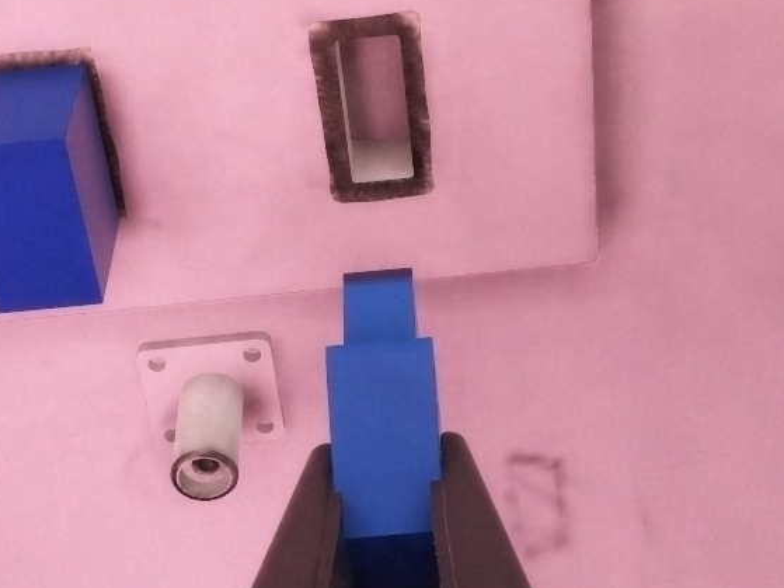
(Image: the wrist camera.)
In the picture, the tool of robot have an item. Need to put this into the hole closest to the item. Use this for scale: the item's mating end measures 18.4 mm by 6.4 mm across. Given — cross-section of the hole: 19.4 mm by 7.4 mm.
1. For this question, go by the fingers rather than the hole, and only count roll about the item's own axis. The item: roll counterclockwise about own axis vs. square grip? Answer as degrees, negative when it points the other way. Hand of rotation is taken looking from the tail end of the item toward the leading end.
-1
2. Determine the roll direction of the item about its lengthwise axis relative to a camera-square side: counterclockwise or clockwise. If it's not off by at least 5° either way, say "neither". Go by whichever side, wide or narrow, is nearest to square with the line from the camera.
neither
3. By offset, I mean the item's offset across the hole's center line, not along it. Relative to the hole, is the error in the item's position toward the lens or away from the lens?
Away from the lens
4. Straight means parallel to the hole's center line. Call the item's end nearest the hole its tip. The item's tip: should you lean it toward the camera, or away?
away
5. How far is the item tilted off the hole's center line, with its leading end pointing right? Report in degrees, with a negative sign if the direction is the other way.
1
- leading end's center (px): [386, 339]
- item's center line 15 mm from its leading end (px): [391, 461]
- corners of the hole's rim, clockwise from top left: [333, 40], [400, 33], [415, 181], [351, 187]
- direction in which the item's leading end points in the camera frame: [-0.06, -0.63, 0.78]
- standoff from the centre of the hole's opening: 33.2 mm
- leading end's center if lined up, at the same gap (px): [385, 289]
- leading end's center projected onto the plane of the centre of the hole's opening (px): [376, 157]
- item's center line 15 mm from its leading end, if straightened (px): [391, 446]
